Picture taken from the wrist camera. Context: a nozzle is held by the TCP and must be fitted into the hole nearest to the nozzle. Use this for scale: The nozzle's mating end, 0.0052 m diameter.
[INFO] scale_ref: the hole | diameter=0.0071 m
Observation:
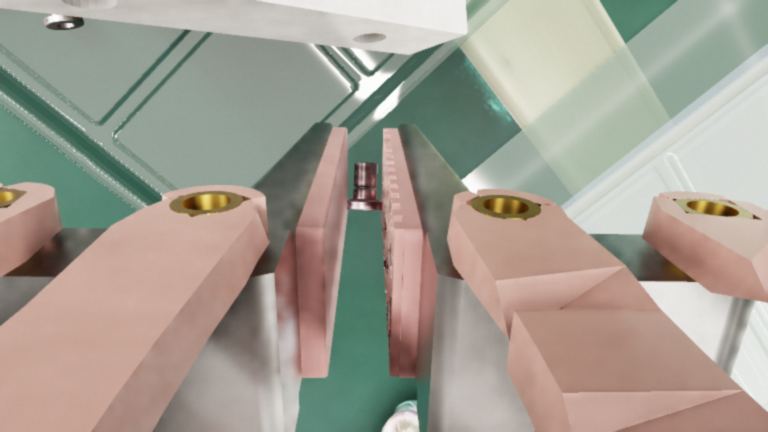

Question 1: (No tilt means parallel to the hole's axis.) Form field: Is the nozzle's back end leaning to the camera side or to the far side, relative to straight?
The back end leans 4.6° to the camera side.

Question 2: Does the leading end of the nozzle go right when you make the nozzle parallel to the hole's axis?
No

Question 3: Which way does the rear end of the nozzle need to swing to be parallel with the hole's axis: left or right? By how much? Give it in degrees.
6.6 degrees right

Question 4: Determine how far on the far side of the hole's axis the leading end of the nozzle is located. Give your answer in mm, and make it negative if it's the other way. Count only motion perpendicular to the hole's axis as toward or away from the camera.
3.3

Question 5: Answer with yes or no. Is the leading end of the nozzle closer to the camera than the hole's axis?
No
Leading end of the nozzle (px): (366, 163)
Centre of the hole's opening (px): (369, 38)
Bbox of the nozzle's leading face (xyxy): [354, 162, 377, 164]
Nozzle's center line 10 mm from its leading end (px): (364, 209)
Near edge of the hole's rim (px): (369, 33)
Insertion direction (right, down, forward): [-0.08, -0.99, -0.08]
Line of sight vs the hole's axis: 75.1 degrees
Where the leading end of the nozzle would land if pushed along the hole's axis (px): (355, 43)
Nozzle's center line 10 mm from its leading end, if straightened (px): (370, 208)
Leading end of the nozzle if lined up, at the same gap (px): (380, 161)
